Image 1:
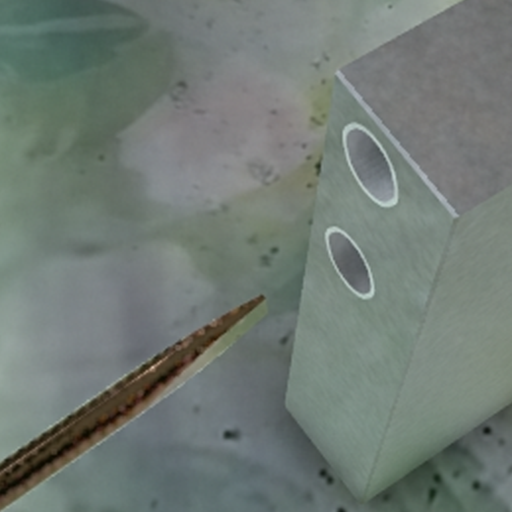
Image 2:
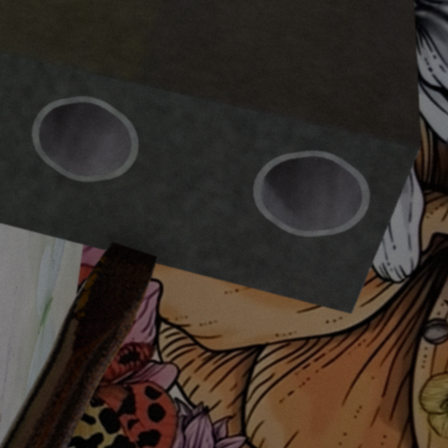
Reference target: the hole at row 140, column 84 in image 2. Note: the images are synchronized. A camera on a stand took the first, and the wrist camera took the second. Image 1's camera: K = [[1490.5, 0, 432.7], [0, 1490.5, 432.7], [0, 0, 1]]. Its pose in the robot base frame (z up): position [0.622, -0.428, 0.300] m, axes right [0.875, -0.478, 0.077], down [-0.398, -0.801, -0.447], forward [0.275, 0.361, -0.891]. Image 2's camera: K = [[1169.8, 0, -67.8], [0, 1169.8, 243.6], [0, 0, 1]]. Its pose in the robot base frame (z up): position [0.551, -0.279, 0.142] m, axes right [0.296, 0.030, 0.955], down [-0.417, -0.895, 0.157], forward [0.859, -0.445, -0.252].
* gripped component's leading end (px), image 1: [265, 303]
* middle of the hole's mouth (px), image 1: [349, 263]
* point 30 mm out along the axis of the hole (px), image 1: [170, 373]
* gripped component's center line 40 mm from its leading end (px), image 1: [6, 482]
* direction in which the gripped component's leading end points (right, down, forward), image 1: [0.78, -0.58, 0.22]
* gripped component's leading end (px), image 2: [134, 252]
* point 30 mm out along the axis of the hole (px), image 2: [23, 293]
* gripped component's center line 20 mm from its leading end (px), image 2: [73, 369]
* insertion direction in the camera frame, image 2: [0.30, -0.56, 0.77]
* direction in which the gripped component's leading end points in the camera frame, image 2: [0.41, -0.54, 0.73]
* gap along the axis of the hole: 16.4 mm
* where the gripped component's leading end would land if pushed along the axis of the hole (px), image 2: [157, 172]
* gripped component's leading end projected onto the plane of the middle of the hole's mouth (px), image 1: [364, 242]
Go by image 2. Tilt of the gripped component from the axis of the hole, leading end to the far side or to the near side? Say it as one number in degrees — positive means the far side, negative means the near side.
-1
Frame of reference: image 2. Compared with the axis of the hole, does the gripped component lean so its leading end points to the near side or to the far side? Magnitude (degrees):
near side, 1 deg
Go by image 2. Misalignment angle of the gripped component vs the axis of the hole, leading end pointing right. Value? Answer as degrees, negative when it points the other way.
7
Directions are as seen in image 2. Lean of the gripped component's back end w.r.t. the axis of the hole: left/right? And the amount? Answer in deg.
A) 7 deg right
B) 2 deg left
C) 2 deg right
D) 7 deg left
D
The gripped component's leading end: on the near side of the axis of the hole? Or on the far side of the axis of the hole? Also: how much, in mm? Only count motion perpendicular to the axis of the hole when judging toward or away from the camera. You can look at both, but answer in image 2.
far side, 1.1 mm
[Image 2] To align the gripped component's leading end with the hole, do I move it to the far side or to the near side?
near side
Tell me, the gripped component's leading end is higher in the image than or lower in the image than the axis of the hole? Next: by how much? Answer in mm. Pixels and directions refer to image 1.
higher, 1.3 mm
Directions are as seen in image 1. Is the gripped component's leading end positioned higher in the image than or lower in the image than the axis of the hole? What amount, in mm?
higher, 1.3 mm
